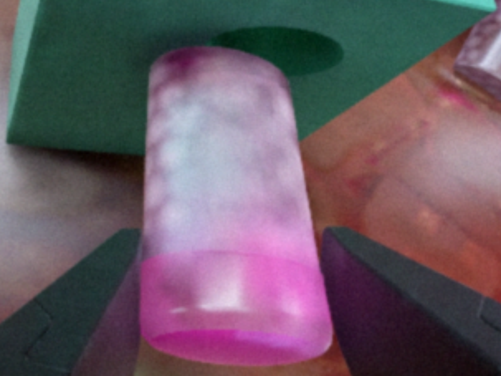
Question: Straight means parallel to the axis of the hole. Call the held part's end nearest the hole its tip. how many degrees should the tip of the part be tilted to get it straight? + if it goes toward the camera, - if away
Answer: +13°
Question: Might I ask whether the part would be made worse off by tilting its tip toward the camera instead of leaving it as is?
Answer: No
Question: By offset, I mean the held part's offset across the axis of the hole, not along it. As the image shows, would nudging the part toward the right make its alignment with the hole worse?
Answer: No
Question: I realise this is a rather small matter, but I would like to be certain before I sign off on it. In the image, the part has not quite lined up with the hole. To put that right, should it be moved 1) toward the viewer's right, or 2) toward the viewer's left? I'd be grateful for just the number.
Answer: 1
